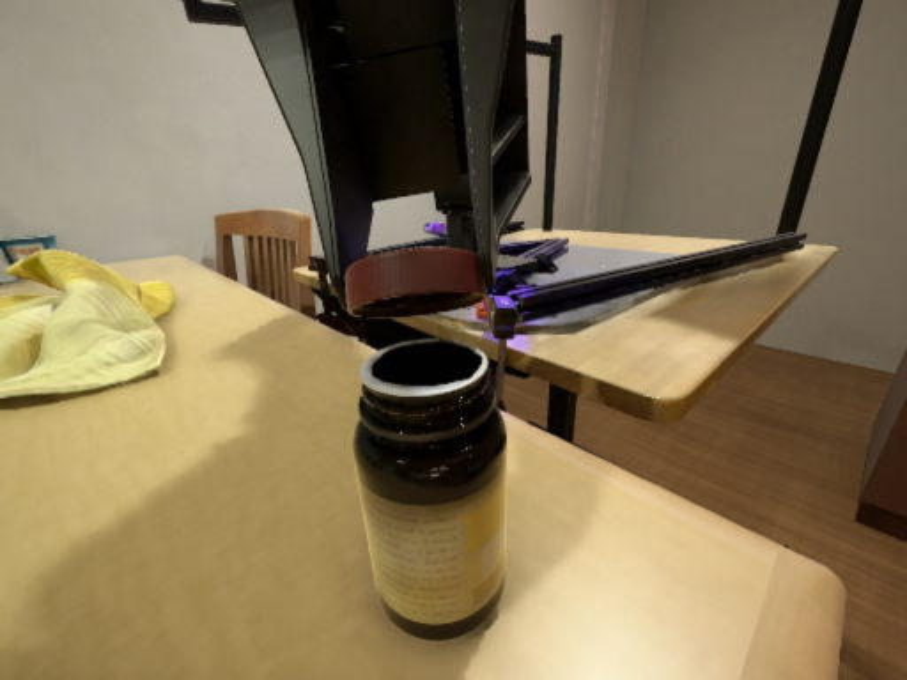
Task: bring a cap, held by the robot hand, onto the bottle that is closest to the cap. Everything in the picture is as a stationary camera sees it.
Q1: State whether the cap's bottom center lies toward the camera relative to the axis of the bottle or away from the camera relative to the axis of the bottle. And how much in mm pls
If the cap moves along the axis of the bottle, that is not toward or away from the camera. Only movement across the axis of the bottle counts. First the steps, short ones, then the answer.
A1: Bottom at (418, 306), bottle at (424, 362)
Gap along the axis ≈ 13.7 mm
Pushed straight on, it lands at (422, 349)
Its miss has a component of 13.0 px away from the camera
Scale that way ≈ 1.37 px/mm
Offset = 13.0 / 1.37 = 9.5 mm
Answer: Away, 9.5 mm

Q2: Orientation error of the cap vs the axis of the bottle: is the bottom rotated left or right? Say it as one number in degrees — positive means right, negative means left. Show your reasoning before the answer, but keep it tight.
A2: Bottom at (418, 306)
10 mm back along its center line: (415, 273)
If it were straight, that would be at (416, 272)
The difference has a component of 1.2 px left
At about 3.46 px/mm, that's 1.2 / 3.46 = 0.3 mm
Its tail end leans asin(0.3 / 10) = 2° that way, so its bottom points right
Answer: 2

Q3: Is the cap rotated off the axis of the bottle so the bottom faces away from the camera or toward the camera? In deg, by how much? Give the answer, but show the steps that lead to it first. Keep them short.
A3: If it were straight, the cap would be seen about 73° from end-on
It's seen about 99° from end-on
Its tail end leans 99 - 73 = 26° away from the camera, so its bottom points toward the camera
Answer: Toward, 26°

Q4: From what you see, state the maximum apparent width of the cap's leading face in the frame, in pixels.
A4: 141 px

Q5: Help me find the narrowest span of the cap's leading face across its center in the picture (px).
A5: 23 px

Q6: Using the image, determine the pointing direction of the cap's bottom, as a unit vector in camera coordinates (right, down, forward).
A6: [0.12, 0.99, -0.06]

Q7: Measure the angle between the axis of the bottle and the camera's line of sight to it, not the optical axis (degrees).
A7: 65°

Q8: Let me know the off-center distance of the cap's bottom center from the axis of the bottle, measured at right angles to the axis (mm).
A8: 9.5 mm
